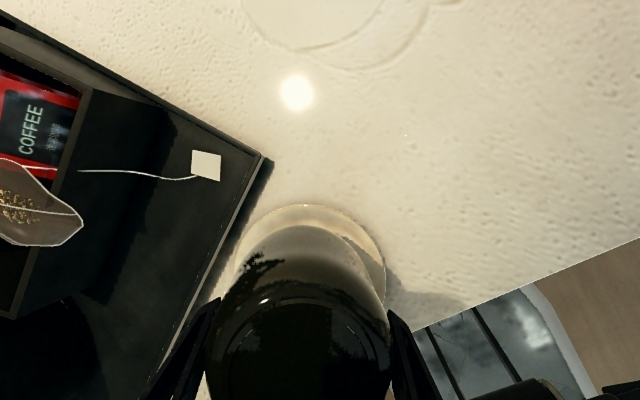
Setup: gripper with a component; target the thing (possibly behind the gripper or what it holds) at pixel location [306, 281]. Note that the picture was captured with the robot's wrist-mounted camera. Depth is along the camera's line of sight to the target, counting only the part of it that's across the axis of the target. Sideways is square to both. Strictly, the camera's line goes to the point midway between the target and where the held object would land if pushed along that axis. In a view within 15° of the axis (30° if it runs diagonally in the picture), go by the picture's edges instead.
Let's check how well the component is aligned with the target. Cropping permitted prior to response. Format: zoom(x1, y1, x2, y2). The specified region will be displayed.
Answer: zoom(100, 50, 450, 400)
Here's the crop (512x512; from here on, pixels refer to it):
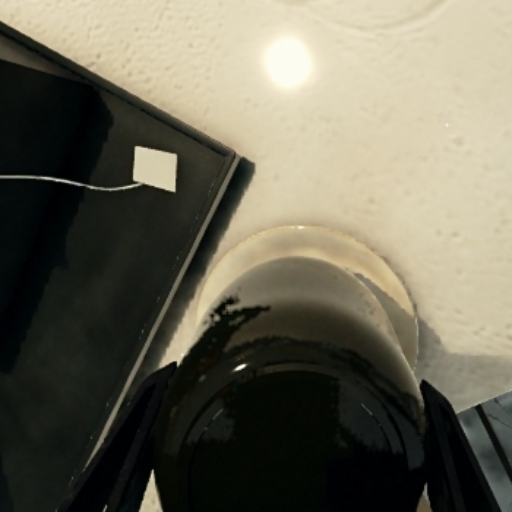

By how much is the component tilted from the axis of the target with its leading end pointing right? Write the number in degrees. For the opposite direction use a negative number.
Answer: -8

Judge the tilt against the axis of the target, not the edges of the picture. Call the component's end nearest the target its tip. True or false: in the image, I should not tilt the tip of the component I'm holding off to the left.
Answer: True

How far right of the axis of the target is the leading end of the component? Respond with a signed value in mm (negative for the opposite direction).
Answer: -1

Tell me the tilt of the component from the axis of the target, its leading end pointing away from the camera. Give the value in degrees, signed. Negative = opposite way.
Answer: 9

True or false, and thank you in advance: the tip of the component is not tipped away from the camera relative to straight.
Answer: False

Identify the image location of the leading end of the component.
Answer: x=295, y=347

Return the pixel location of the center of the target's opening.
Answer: x=302, y=338

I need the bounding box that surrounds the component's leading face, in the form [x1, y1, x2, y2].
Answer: [202, 256, 387, 438]

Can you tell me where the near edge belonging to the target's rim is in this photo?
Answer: x=345, y=243

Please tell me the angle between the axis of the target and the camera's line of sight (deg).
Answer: 26°

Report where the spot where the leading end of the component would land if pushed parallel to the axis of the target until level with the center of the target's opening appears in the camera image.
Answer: x=301, y=335

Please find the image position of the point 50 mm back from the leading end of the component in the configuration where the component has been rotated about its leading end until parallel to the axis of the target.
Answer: x=267, y=410

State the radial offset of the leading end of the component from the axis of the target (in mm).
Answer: 1 mm
